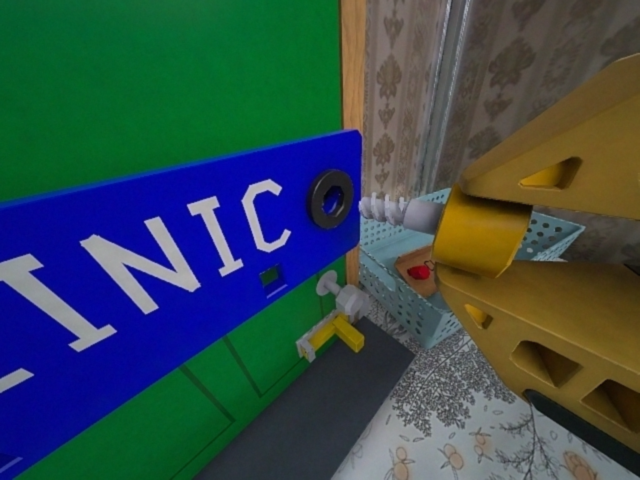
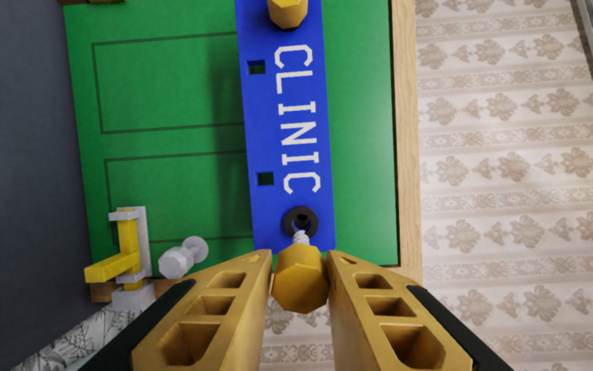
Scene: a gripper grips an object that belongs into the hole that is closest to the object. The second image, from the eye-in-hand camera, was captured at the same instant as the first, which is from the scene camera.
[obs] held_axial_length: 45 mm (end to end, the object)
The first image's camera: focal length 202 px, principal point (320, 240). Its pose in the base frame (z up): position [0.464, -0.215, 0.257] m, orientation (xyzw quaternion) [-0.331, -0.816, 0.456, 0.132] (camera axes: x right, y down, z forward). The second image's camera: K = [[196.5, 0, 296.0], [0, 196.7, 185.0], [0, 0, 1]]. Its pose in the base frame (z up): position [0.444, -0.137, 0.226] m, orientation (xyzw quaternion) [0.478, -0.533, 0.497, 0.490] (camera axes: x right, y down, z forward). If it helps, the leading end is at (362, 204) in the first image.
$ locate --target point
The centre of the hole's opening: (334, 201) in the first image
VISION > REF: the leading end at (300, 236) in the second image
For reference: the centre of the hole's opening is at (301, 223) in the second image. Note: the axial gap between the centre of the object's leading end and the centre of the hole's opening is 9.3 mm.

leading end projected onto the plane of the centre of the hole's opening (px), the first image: (344, 198)
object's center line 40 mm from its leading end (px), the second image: (300, 282)
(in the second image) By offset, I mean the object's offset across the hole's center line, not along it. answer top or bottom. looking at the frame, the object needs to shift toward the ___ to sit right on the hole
top
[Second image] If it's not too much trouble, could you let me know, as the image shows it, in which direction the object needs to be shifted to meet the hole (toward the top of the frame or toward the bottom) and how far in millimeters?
Toward the top of the frame, 5.9 mm
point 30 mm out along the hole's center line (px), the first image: (403, 224)
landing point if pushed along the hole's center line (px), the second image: (300, 232)
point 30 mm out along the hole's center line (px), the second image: (301, 237)
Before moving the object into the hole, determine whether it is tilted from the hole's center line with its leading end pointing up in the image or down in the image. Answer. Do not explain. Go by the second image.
up
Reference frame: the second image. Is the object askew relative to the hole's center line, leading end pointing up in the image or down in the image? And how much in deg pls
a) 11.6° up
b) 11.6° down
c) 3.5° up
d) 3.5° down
a
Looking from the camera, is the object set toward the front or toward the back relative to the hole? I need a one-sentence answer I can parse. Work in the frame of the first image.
It is set toward the back.
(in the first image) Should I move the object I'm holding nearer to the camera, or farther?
I should move it nearer.
